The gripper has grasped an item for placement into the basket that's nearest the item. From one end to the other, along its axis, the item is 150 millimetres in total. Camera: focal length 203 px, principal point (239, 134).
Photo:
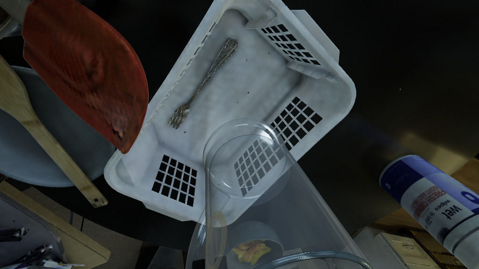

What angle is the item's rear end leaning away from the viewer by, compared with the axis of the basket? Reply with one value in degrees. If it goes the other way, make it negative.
-4
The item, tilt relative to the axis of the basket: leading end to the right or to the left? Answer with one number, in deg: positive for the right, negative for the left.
-1
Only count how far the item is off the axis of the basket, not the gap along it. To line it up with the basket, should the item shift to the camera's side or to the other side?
the camera's side
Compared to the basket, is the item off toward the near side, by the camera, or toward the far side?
Toward the far side, 11.8 mm.
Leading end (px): (244, 155)
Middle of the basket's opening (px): (229, 140)
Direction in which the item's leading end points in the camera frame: [-0.15, -0.43, 0.89]
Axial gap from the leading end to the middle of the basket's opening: 0.0184 m
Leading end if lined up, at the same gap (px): (231, 149)
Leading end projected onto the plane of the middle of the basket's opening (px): (241, 146)
